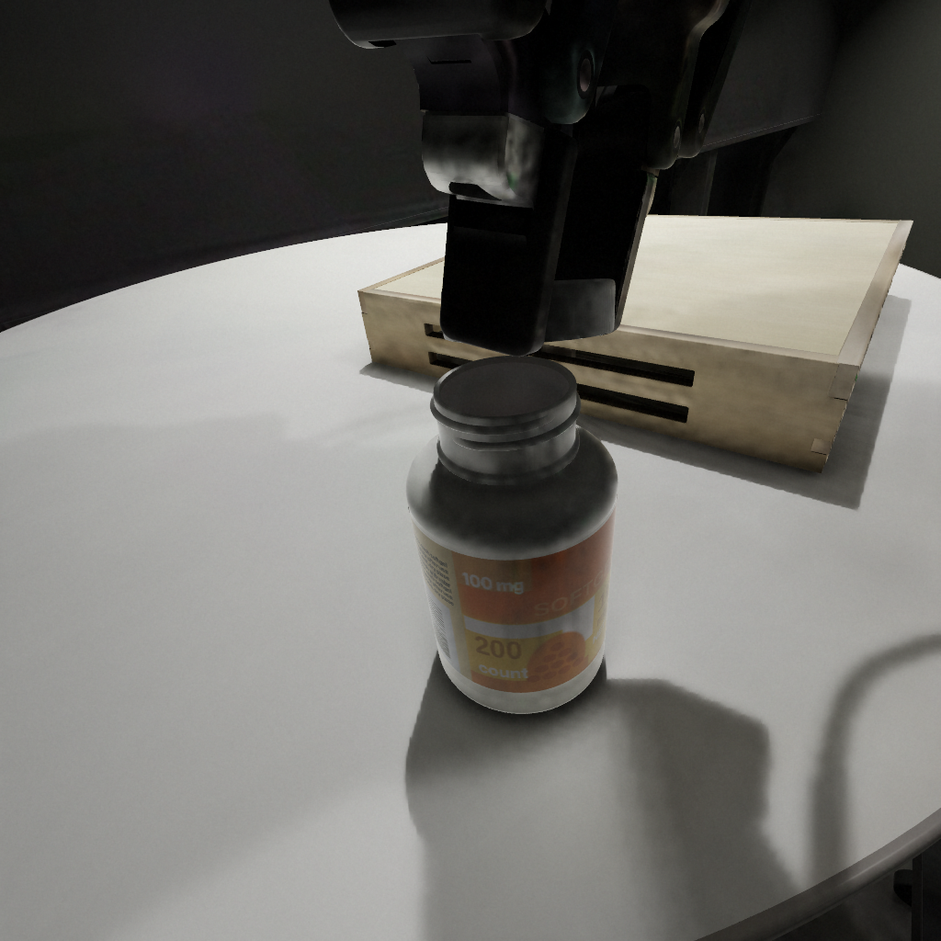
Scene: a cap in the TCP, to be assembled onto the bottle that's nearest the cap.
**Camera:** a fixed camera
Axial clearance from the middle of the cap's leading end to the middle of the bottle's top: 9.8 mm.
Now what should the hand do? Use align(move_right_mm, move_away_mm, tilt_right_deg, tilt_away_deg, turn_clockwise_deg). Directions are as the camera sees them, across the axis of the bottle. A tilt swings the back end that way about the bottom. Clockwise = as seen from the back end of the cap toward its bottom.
align(-6.2, -6.7, -1, -14, 0)
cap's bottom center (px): [527, 332]
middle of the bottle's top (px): [503, 383]
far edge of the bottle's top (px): [503, 354]
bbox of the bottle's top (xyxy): [433, 354, 577, 419]
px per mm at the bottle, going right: 4.1
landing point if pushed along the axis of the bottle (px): [528, 370]
